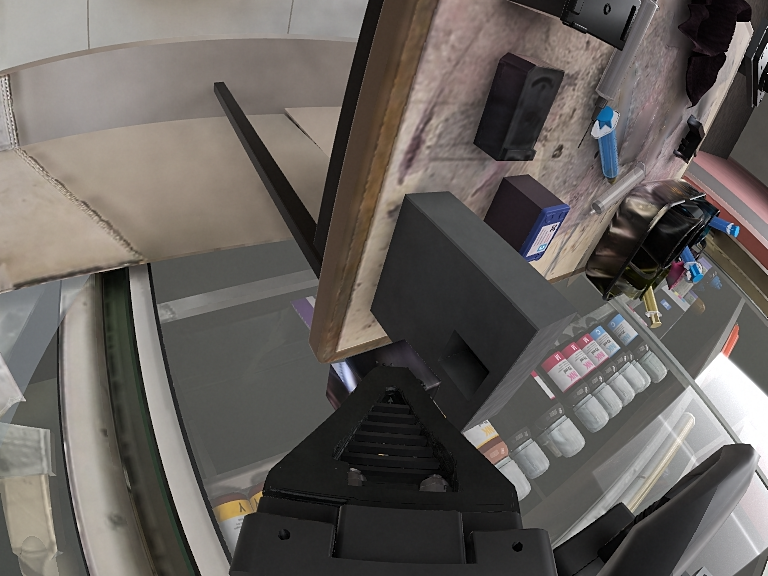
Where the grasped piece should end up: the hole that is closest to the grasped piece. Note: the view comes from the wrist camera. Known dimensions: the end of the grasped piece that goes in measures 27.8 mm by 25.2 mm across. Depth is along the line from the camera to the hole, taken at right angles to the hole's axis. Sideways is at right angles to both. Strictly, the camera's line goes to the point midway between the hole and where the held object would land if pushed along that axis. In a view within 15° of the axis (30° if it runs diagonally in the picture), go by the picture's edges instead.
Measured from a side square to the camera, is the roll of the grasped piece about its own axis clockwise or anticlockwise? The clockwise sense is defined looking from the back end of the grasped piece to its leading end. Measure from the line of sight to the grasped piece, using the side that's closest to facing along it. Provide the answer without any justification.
anticlockwise
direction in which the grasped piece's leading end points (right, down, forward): [0.82, -0.19, 0.54]
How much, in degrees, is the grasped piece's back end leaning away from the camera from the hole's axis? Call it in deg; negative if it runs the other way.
-1
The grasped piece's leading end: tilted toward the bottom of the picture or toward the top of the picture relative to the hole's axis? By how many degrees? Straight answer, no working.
1 degree up
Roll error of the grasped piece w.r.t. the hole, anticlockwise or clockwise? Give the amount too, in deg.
5 degrees anticlockwise
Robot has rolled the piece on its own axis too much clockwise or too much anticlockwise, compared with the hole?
anticlockwise
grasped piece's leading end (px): [415, 377]
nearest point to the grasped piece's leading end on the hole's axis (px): [414, 385]
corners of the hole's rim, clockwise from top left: [454, 329], [489, 372], [468, 401], [437, 360]
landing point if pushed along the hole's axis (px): [463, 358]
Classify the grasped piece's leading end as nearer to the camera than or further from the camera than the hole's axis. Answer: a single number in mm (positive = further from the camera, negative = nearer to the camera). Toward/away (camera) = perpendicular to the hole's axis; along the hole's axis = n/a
-3
